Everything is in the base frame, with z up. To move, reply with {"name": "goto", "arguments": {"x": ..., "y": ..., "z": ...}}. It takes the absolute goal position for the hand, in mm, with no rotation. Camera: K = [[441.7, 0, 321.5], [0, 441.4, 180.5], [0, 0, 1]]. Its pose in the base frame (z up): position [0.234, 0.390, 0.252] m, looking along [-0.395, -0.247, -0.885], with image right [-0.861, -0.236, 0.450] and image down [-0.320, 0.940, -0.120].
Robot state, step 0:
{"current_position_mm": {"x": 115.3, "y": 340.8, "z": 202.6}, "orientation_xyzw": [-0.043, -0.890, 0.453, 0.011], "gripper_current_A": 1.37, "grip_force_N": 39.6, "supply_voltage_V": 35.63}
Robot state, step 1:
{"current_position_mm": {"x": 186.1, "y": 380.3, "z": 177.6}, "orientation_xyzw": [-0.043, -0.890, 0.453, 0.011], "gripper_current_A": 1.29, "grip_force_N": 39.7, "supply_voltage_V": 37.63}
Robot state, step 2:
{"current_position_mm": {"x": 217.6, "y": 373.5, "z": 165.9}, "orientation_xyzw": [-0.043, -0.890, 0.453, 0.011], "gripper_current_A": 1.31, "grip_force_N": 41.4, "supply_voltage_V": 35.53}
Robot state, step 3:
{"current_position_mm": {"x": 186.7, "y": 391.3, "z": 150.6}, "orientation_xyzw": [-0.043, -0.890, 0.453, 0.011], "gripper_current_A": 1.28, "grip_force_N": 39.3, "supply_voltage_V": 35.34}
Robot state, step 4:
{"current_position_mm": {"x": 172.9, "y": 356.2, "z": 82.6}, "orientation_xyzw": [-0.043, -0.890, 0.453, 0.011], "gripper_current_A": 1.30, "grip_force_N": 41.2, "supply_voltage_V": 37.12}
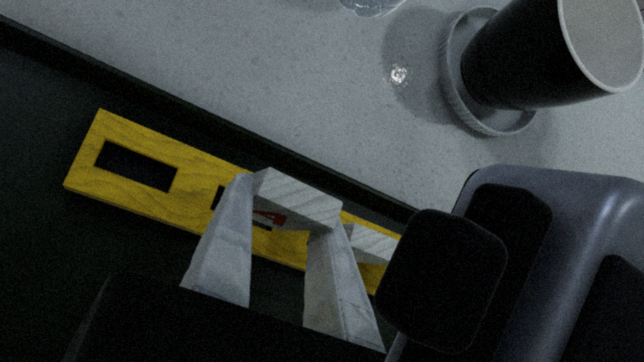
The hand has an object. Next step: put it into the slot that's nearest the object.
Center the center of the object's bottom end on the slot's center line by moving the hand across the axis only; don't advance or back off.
{"name": "goto", "arguments": {"x": 170.3, "y": 354.8, "z": 82.6}}

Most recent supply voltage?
37.12 V
